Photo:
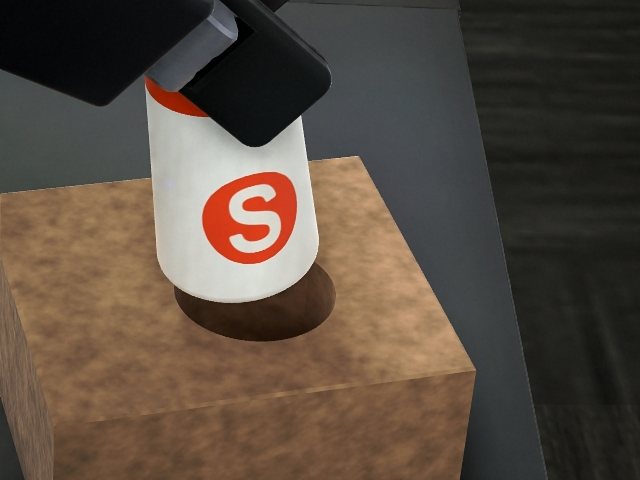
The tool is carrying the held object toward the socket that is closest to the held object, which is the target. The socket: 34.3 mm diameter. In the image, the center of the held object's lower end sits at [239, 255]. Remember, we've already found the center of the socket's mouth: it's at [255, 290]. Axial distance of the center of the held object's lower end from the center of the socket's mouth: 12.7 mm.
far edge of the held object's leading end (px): [242, 206]
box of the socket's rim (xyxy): [174, 243, 335, 341]
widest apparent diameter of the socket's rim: 162 px
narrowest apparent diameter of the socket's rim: 97 px
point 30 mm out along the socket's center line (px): [264, 174]
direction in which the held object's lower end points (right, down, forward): [0.06, 0.77, 0.64]
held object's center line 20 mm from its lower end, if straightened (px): [244, 176]
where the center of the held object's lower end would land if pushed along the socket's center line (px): [235, 304]

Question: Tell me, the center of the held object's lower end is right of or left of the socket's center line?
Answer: left

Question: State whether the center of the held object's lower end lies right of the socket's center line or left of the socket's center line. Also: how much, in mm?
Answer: 3.9 mm left

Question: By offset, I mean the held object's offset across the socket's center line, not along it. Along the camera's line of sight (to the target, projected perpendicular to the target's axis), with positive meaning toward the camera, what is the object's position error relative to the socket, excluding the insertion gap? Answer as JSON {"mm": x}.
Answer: {"mm": 5.2}

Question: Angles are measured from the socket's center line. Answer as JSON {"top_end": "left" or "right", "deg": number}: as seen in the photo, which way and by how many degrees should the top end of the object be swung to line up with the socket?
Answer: {"top_end": "right", "deg": 7.8}

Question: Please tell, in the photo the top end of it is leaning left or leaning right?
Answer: left

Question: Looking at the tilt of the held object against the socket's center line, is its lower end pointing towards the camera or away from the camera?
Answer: away

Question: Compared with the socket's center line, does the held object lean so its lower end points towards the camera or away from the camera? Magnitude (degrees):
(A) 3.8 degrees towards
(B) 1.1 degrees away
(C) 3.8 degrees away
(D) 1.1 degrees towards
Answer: C
